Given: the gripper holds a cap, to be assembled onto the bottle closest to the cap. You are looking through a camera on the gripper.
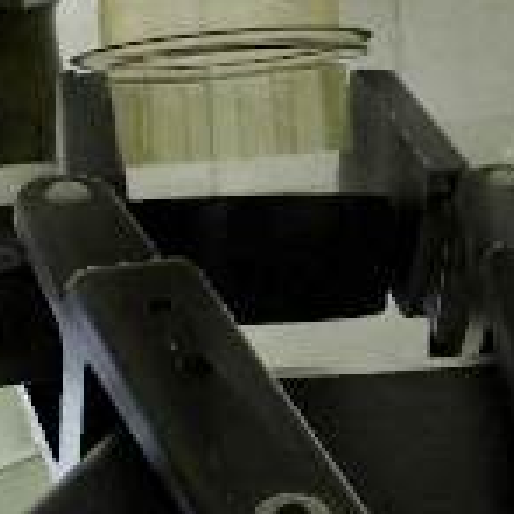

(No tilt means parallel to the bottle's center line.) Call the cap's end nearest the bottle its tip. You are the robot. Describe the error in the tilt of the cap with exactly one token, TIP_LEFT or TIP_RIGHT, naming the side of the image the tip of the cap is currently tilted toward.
TIP_RIGHT
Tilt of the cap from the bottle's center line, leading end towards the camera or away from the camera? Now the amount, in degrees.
4.1 degrees away
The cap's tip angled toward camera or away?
away
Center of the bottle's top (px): [229, 160]
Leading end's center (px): [243, 201]
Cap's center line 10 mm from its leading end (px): [244, 273]
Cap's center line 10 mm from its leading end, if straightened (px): [248, 273]
